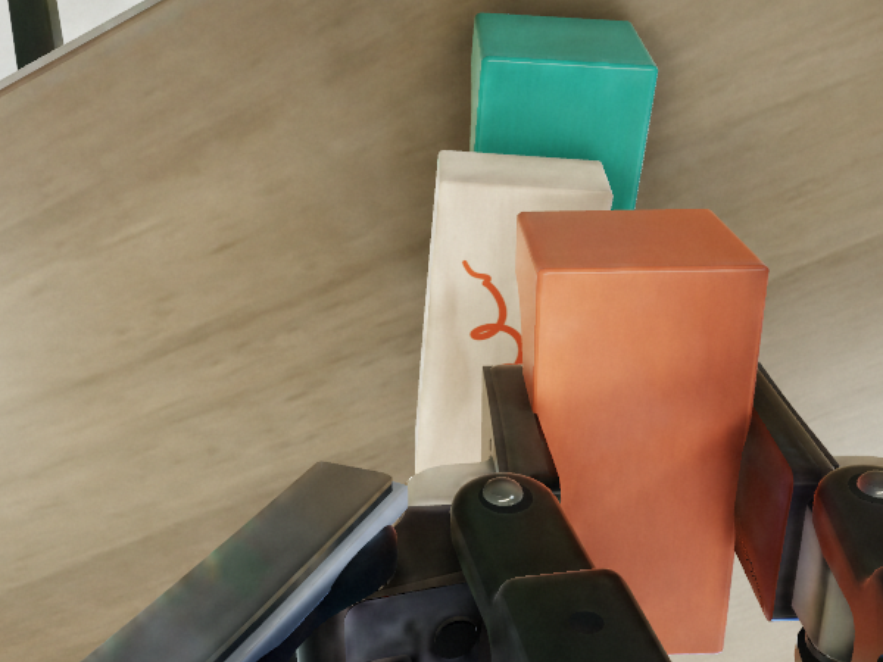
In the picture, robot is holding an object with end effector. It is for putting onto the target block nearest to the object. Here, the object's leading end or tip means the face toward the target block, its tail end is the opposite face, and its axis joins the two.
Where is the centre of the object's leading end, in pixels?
(603, 390)

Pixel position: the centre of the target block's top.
(506, 347)

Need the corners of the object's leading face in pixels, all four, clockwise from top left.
(516, 210), (712, 207), (679, 548), (507, 551)

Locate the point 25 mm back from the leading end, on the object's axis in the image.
(632, 461)

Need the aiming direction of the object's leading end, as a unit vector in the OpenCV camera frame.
[-0.02, -0.40, 0.92]

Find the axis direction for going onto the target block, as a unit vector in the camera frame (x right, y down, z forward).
[0.00, -0.54, 0.84]

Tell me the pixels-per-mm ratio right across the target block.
5.7

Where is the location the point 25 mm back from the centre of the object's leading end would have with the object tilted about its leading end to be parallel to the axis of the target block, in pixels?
(626, 486)

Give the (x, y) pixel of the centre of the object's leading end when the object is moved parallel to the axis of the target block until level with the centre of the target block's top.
(589, 334)

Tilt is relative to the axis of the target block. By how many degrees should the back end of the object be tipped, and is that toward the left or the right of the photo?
3°, toward the left.

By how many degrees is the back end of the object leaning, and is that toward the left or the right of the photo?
3°, toward the right.

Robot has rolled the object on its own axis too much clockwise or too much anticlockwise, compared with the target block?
anticlockwise

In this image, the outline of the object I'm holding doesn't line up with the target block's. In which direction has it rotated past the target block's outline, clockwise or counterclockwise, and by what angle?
Counterclockwise, 5°.

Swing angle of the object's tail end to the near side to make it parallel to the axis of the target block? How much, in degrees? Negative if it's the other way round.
-9

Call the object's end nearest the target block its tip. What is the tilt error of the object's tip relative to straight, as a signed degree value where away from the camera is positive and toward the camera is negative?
+9°
